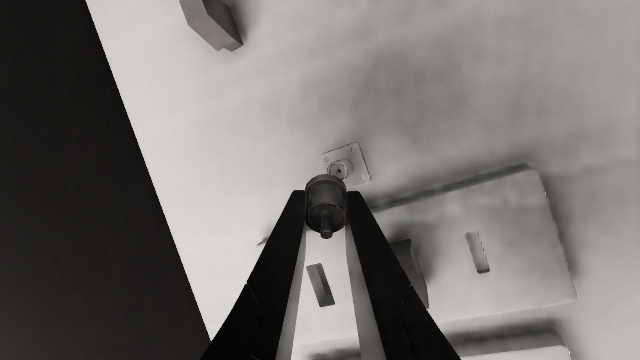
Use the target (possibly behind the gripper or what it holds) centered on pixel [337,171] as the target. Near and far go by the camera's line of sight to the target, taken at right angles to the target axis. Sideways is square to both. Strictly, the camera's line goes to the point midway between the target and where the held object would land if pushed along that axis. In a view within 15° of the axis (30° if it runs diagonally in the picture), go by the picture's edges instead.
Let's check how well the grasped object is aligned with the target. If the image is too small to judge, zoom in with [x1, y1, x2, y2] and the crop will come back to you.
[260, 140, 380, 260]
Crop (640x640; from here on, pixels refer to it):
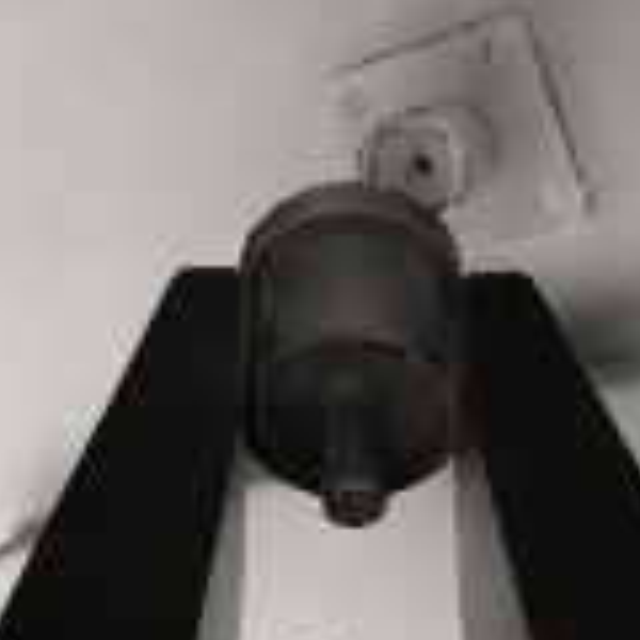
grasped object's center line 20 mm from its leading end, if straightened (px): x=256, y=331

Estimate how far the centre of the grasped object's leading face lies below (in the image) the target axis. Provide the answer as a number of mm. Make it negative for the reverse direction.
3.8

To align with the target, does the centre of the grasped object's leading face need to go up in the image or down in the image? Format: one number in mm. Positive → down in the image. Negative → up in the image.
-3.8
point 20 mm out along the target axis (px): x=336, y=207
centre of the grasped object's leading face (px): x=350, y=269
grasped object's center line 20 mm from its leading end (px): x=353, y=481
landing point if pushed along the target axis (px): x=387, y=244
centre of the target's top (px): x=410, y=170

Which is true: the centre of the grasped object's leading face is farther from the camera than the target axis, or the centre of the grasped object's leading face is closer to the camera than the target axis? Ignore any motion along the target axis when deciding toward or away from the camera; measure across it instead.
farther

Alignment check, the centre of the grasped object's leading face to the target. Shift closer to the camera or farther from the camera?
closer

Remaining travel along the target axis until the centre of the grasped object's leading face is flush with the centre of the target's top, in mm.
Unclear from nearly end-on: about 3 to 16 mm. A look from the side would help.
